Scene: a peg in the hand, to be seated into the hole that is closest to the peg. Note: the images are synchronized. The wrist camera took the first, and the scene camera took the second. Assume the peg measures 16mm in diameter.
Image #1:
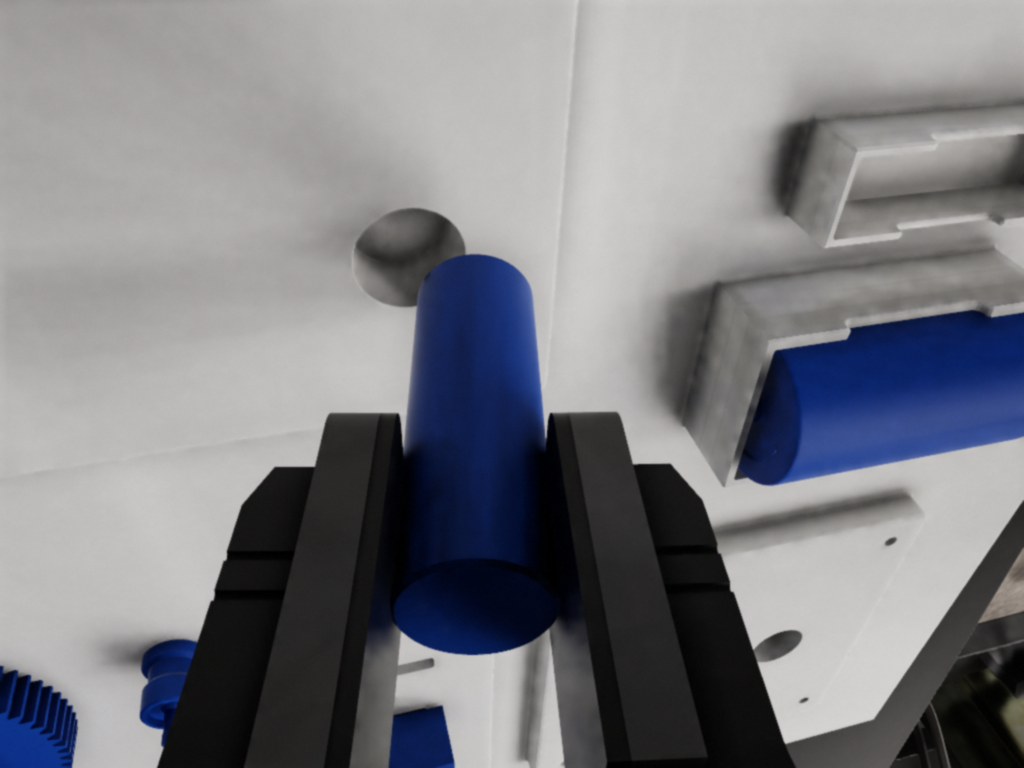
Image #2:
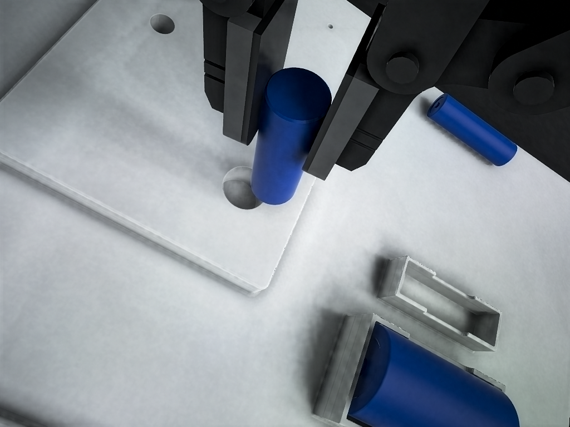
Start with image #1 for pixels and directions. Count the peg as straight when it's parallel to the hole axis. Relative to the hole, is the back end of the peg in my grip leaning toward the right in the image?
No

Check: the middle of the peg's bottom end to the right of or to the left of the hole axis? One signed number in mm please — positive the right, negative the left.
6.8

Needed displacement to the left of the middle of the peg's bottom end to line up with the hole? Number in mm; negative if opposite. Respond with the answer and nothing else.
6.8
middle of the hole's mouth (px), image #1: (409, 260)
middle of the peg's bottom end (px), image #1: (475, 301)
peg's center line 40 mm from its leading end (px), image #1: (475, 534)
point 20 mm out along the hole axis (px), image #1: (435, 339)
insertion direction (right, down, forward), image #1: [-0.26, -0.63, 0.73]
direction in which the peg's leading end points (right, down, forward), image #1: [-0.03, -0.67, 0.74]
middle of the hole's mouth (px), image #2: (245, 187)
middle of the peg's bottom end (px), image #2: (273, 184)
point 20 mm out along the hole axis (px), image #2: (261, 166)
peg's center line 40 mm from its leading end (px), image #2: (292, 116)
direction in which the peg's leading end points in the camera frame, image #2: [-0.15, 0.37, 0.92]
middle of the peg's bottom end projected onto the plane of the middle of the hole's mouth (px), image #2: (261, 196)
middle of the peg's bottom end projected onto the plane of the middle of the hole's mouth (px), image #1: (455, 253)

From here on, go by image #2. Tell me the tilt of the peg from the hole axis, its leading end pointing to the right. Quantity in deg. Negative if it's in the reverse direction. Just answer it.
13

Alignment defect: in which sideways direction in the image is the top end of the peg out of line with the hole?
Left

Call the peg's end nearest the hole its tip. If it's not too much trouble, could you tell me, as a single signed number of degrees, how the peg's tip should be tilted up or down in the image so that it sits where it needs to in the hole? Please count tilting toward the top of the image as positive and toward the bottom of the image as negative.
+4°

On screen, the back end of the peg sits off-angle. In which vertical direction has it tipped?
Up
